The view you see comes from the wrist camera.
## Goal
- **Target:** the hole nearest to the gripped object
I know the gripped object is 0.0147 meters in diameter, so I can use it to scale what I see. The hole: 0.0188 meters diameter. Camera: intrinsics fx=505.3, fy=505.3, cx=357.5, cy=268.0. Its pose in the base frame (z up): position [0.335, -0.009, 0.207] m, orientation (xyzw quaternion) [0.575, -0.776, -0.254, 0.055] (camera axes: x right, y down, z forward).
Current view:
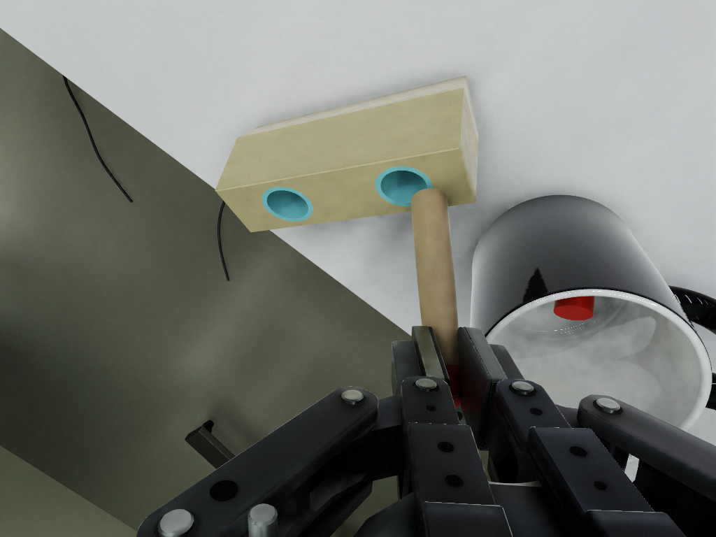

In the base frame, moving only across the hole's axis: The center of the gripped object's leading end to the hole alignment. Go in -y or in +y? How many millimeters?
+y, 8.1 mm
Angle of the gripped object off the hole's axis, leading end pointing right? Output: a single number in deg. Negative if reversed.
-8
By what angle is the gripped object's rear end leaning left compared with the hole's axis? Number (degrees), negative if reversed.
-8
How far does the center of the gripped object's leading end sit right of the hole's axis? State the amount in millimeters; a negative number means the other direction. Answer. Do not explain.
10.7
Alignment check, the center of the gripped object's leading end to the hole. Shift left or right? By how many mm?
Left, 10.7 mm
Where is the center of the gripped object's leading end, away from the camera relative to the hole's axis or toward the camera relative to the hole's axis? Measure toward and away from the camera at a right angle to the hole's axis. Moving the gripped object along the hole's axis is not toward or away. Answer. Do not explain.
Away
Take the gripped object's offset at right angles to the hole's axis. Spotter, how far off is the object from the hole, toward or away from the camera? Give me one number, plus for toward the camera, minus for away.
-4.3 mm
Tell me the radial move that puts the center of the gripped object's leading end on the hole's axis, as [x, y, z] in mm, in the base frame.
[7.8, 8.1, 2.7]
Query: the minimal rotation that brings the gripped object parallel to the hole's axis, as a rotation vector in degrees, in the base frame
[-7, 2, -4]
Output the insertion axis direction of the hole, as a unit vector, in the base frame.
[0.45, -0.14, -0.88]
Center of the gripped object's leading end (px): (428, 200)
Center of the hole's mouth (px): (403, 187)
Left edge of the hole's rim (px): (380, 184)
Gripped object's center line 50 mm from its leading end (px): (438, 308)
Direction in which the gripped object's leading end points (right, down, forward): [0.01, -0.82, 0.57]
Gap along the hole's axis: 1.9 mm
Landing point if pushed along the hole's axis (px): (429, 197)
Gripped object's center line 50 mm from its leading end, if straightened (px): (417, 307)
